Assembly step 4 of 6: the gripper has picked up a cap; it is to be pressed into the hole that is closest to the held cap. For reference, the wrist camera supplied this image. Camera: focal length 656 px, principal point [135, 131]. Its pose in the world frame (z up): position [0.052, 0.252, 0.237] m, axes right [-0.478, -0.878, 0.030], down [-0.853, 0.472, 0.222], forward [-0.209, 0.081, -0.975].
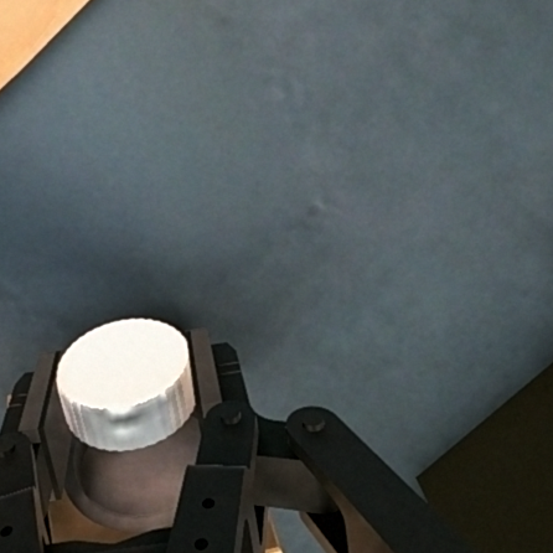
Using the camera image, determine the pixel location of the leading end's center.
[131, 398]
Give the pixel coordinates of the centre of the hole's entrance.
[142, 446]
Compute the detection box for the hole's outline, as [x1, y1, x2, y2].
[73, 388, 213, 516]
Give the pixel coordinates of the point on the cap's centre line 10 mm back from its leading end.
[125, 370]
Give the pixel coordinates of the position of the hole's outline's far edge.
[127, 392]
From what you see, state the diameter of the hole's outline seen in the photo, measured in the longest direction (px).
145
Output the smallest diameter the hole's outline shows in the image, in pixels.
123
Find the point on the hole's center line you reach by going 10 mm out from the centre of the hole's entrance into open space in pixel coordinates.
[136, 423]
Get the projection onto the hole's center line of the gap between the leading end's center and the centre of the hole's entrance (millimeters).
17
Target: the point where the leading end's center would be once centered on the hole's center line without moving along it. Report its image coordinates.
[131, 407]
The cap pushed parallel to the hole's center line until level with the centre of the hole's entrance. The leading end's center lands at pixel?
[142, 436]
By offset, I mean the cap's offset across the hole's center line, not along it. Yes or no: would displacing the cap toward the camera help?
Yes
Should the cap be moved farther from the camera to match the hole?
No
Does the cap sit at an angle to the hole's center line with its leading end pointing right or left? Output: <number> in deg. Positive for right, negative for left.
-2
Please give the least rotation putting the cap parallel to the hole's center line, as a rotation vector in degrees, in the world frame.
[-3, -8, 1]
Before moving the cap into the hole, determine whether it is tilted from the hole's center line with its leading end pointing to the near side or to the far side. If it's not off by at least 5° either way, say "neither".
near side
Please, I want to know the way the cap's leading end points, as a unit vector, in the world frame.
[-0.95, 0.31, -0.10]
